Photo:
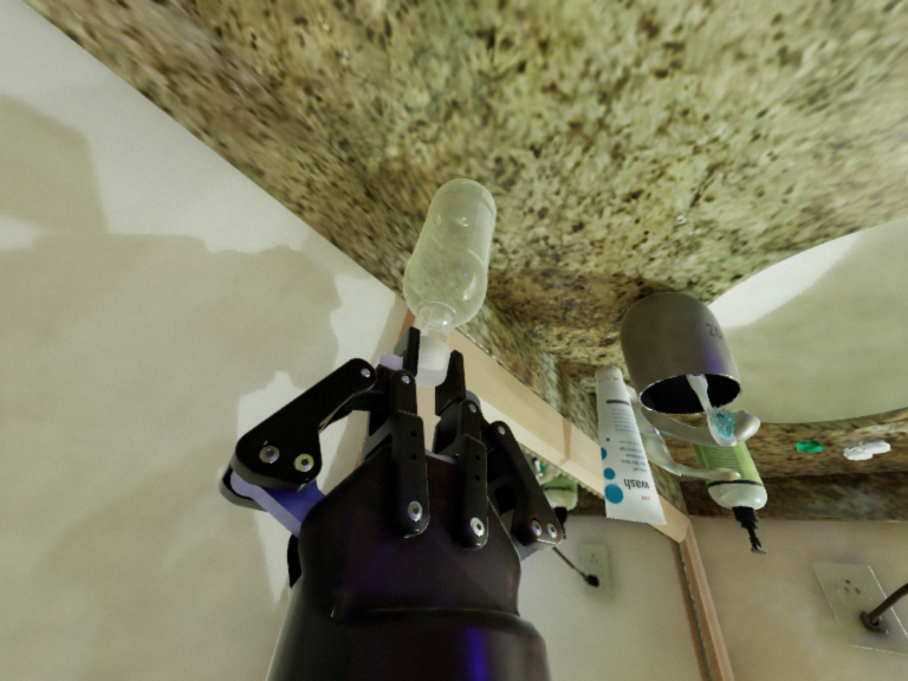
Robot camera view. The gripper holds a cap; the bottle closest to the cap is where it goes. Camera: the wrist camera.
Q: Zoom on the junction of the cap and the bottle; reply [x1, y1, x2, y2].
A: [370, 290, 490, 410]
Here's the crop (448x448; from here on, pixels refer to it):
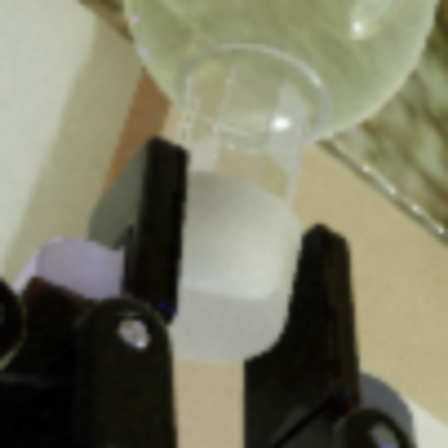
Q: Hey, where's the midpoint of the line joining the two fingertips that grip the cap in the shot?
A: [221, 219]
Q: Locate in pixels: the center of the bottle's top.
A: [232, 178]
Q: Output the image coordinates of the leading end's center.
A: [218, 224]
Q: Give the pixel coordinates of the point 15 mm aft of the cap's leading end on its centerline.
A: [200, 300]
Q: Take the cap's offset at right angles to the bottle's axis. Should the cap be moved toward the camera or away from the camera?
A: toward the camera
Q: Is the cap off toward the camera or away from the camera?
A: away from the camera
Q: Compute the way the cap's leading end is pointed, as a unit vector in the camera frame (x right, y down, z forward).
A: [0.13, -0.77, 0.62]
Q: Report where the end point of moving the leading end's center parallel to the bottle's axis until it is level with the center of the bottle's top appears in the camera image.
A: [227, 189]
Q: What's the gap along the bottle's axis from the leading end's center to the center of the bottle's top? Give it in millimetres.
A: 7.6 mm
